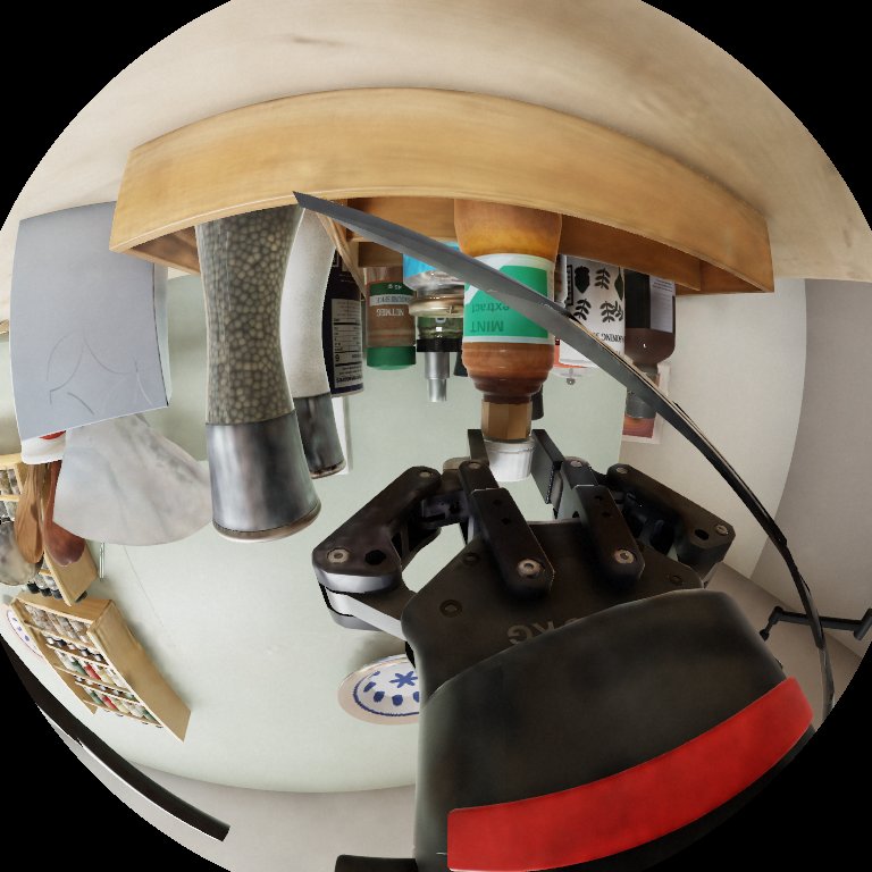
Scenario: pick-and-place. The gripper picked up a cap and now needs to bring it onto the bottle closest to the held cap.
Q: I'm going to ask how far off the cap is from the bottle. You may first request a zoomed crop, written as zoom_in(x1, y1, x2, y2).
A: zoom_in(460, 380, 580, 500)
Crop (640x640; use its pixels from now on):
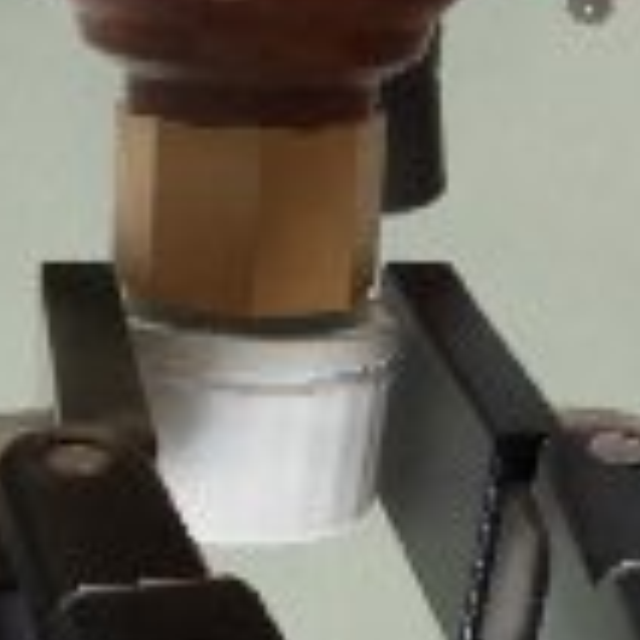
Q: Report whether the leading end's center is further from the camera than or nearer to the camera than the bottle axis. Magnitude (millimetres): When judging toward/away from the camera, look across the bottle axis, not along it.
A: Can't tell exactly from this view: somewhere between 0.0 mm and 10.0 mm further. I'd look again from closer, or from another side.
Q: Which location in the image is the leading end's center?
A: (243, 305)
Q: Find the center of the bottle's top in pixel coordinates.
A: (244, 281)
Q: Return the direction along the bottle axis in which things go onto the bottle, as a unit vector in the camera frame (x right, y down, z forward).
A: [-0.01, -0.97, -0.26]
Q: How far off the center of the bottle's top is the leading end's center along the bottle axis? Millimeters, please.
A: 3.1 mm
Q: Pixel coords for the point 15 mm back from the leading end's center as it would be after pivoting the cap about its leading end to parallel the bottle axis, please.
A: (235, 455)
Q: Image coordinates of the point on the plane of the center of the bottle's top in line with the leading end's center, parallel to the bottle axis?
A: (245, 272)
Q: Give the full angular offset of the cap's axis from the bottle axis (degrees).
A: 4°
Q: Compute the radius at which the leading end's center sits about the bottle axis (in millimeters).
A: 3.4 mm
